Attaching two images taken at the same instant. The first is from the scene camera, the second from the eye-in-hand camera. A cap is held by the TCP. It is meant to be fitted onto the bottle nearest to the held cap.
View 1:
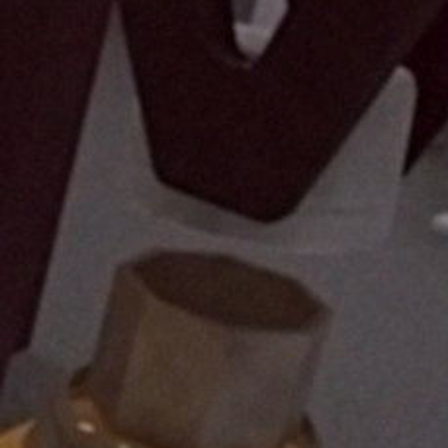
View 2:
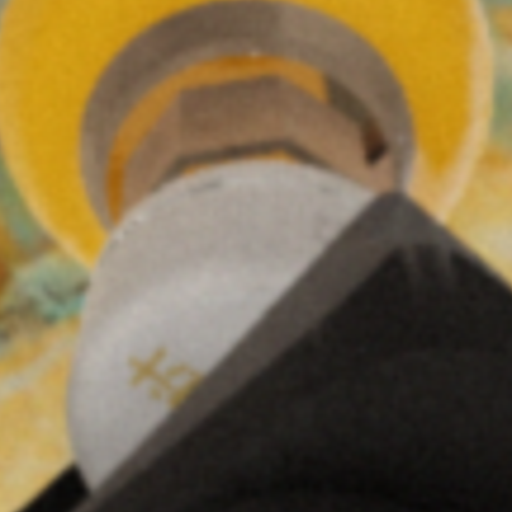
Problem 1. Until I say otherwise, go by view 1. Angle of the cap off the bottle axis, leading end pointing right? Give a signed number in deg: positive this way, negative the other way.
4
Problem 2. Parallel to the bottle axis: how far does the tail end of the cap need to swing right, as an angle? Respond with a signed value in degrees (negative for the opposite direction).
4
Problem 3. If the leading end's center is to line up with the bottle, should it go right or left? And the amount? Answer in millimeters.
0.6 mm left
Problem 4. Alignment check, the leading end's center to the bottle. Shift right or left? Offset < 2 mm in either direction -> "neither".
neither
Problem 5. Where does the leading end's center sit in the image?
(257, 207)
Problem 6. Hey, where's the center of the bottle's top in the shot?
(229, 288)
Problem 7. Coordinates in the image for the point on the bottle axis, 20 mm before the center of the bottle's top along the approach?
(274, 129)
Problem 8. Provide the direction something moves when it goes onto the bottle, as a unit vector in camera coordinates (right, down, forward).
[-0.30, 0.93, 0.19]
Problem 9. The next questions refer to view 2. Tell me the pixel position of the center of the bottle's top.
(255, 259)
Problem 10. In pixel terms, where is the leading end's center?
(265, 318)
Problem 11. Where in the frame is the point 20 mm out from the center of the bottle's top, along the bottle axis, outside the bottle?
(263, 374)
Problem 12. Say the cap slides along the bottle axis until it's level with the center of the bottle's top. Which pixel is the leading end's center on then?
(260, 262)
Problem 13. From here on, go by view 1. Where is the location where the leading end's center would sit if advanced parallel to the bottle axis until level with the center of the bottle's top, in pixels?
(234, 290)
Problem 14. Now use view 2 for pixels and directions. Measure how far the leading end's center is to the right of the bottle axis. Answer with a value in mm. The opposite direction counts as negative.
0.5
